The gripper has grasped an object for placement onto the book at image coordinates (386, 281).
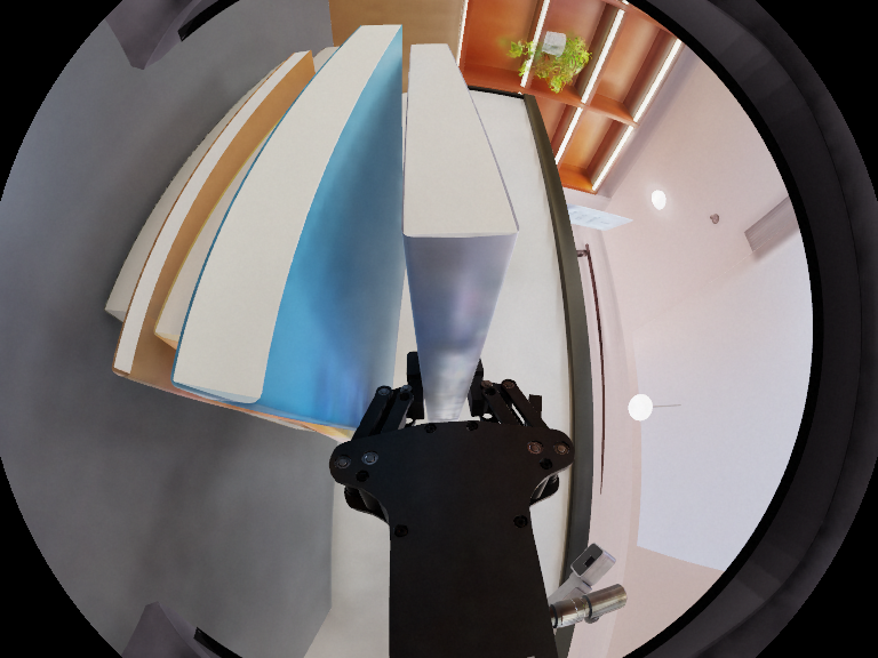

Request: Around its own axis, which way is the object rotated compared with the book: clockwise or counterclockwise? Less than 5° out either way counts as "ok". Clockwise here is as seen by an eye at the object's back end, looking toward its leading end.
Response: clockwise

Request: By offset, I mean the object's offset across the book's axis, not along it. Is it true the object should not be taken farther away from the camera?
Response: Yes

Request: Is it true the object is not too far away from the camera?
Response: No

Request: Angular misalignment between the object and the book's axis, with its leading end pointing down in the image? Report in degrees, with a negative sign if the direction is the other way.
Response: +7

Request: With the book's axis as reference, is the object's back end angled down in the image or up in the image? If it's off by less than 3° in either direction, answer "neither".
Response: up

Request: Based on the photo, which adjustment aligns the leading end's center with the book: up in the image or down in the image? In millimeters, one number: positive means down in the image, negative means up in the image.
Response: +11.4

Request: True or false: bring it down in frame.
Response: True

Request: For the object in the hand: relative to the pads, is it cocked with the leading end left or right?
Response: left

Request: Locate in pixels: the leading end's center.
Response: [419, 265]

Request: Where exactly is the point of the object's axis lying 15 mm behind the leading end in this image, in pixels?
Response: [443, 263]

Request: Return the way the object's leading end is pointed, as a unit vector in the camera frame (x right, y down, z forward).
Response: [-1.00, 0.05, -0.03]

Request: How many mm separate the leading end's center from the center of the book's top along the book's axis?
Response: 17.5 mm

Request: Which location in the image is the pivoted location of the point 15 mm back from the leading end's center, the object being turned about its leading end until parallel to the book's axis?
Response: [443, 267]

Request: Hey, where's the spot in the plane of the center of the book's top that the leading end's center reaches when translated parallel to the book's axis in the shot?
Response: [391, 263]
